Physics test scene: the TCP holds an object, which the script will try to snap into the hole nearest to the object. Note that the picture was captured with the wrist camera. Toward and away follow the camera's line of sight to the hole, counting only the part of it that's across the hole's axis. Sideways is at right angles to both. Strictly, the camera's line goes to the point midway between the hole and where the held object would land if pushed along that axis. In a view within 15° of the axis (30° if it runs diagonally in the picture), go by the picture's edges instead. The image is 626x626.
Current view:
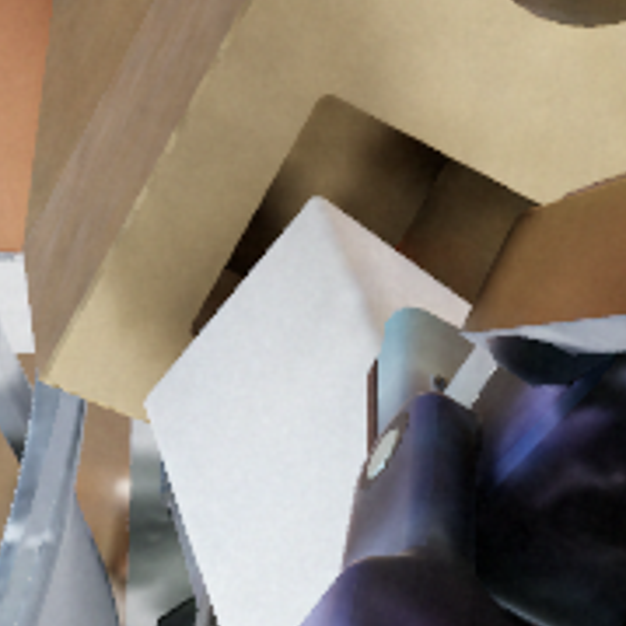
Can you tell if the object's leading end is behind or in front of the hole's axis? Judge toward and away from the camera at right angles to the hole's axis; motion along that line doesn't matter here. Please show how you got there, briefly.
Leading end at (332, 369), hole at (371, 271)
Gap along the axis ≈ 9.3 mm
Pushed straight in, it lands at (315, 339)
Its miss has a component of 28.7 px away from the viewer
Scale that way ≈ 6.57 px/mm
Offset = 28.7 / 6.57 = 4.4 mm
=> Behind
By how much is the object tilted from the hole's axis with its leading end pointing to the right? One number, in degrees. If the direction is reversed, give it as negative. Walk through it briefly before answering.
Leading end at (332, 369)
10 mm back along its center line: (347, 408)
If it were straight, that would be at (351, 405)
The difference has a component of 4.9 px to the left
At about 8.14 px/mm, that's 4.9 / 8.14 = 0.6 mm
Its rear end leans asin(0.6 / 10) = 3° that way, so its leading end points to the right
=> 3
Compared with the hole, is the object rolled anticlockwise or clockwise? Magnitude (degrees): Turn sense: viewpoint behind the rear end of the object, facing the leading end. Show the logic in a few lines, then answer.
Across its leading end, its midline runs from (246, 467) to (421, 267)
Matched to the hole, that would run from (264, 476) to (403, 256)
So it's rolled about 9° clockwise
=> Clockwise, 9°
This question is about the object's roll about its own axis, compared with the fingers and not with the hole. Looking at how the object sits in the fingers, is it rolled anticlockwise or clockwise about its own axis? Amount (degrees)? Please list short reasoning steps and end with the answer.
Across its leading end, its midline runs from (246, 467) to (421, 267)
Square in the fingers, that would run from (261, 475) to (406, 258)
So it's rolled about 8° clockwise
=> Clockwise, 8°
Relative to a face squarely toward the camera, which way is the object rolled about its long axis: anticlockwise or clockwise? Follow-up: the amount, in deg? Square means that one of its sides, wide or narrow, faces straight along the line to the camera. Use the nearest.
Anticlockwise, 31°
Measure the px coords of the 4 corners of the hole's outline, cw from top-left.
(323, 90), (553, 210), (413, 431), (184, 334)
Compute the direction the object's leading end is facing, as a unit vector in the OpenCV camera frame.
[-0.18, -0.42, 0.89]
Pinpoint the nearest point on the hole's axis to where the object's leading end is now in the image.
(390, 299)
